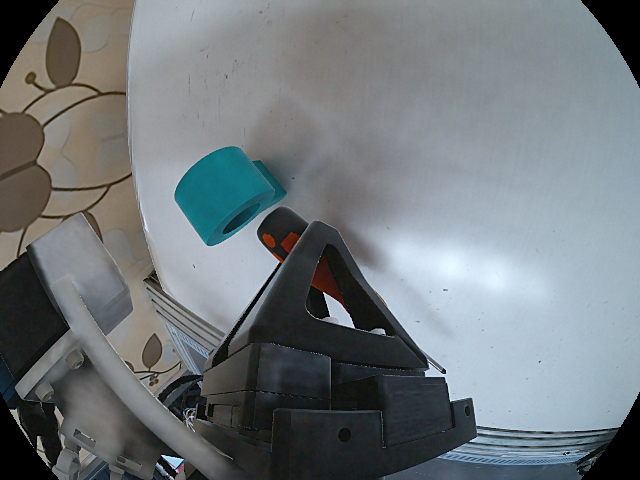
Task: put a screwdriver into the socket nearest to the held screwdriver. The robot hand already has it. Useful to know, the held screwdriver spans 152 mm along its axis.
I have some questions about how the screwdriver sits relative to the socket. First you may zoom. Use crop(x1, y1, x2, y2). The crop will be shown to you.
crop(160, 140, 370, 350)
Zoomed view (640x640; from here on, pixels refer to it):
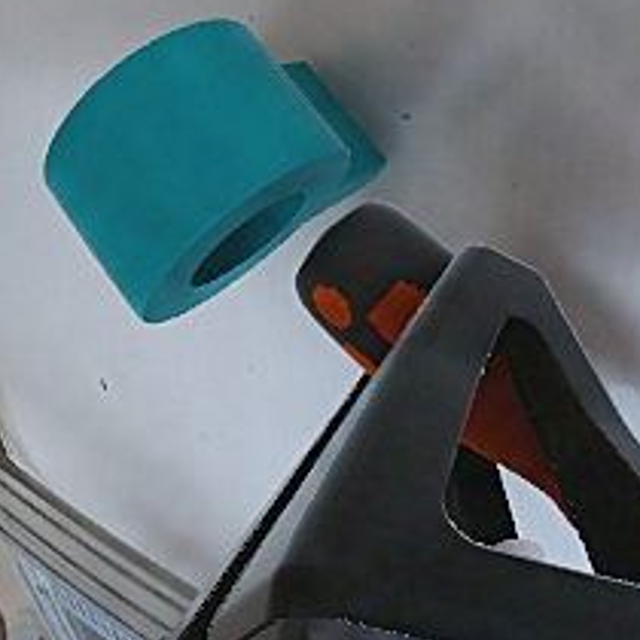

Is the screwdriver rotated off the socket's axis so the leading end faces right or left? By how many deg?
left, 8°

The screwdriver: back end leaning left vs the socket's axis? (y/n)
no

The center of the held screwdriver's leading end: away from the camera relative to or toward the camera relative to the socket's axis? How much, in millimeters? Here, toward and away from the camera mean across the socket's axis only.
Hard to tell from this view: somewhere between 12.0 mm toward and 1.0 mm toward. A closer look or another angle would help.
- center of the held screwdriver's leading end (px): [325, 234]
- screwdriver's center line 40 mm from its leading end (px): [500, 393]
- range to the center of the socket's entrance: 13.2 cm
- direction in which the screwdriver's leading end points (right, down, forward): [-0.74, -0.67, -0.06]
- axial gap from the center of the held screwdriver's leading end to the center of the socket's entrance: 8.5 mm
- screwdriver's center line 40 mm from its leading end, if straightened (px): [476, 416]
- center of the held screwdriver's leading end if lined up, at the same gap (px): [278, 277]
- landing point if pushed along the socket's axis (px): [295, 196]
